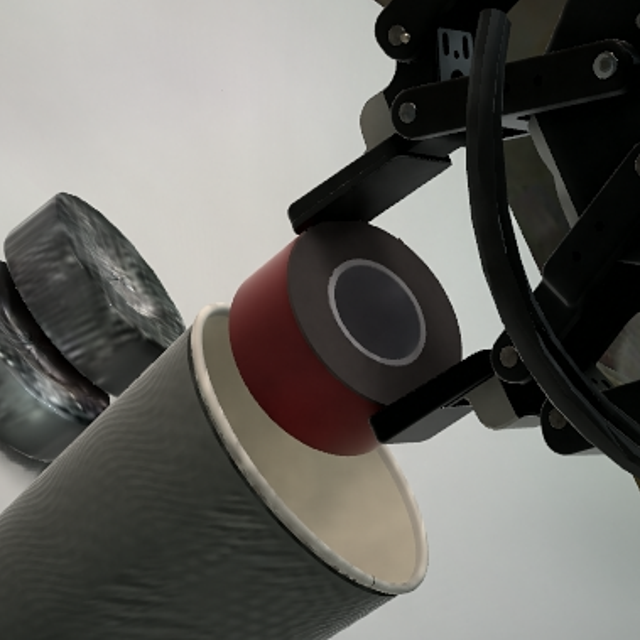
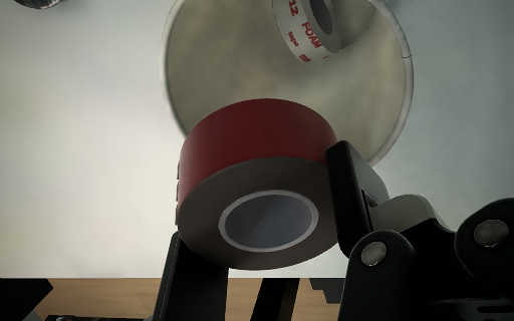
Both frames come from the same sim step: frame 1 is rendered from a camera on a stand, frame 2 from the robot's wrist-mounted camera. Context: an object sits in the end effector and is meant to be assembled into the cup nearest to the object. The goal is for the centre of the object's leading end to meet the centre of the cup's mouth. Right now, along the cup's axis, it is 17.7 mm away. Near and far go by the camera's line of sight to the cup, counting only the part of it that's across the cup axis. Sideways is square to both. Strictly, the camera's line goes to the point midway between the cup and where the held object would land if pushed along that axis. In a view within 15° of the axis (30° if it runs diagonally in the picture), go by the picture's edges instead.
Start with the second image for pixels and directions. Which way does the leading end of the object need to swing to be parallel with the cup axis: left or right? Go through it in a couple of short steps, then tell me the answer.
Leading end at [258, 162]
20 mm back along its center line: [265, 208]
If it were straight, that would be at [242, 199]
The difference has a component of 25.8 px right
At about 3.35 px/mm, that's 25.8 / 3.35 = 7.7 mm
Its back end leans asin(7.7 / 20) = 23° that way, so its leading end points left
Answer: right
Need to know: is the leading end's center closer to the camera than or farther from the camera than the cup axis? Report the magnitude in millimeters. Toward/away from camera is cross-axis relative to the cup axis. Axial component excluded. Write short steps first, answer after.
The second image: leading end at [258, 162], cup at [276, 92]
The first image: leading end at [316, 359], cup at [312, 446]
Let g be the gap along the axis, d the offset away from the second image's camera, and s the offset to the right in the second image
s ≈ 4.9 mm
In the second image it looks 23.1 mm out along the axis: 0.46 g + 0.89 d - 0.03 s = 23.1
In the first image it looks 14.0 mm out along the axis: 0.94 g - 0.06 d - 0.34 s = 14.0
Solving: g = 17.7 mm, d = 16.9 mm
Answer: 16.9 mm farther
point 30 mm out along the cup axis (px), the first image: [401, 375]
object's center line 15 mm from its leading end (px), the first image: [352, 331]
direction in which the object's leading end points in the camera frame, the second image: [-0.10, -0.70, 0.71]
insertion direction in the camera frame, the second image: [0.25, -0.55, 0.80]
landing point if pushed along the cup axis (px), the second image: [270, 135]
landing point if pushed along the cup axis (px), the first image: [263, 401]
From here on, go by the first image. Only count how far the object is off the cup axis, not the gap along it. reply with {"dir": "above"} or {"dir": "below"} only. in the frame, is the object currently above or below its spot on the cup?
{"dir": "above"}
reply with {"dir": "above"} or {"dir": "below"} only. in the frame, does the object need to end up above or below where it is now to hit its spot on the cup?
{"dir": "below"}
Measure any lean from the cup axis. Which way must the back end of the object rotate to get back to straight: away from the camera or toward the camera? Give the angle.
Away from the camera, 23°
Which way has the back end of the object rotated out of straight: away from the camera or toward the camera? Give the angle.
Toward the camera, 23°
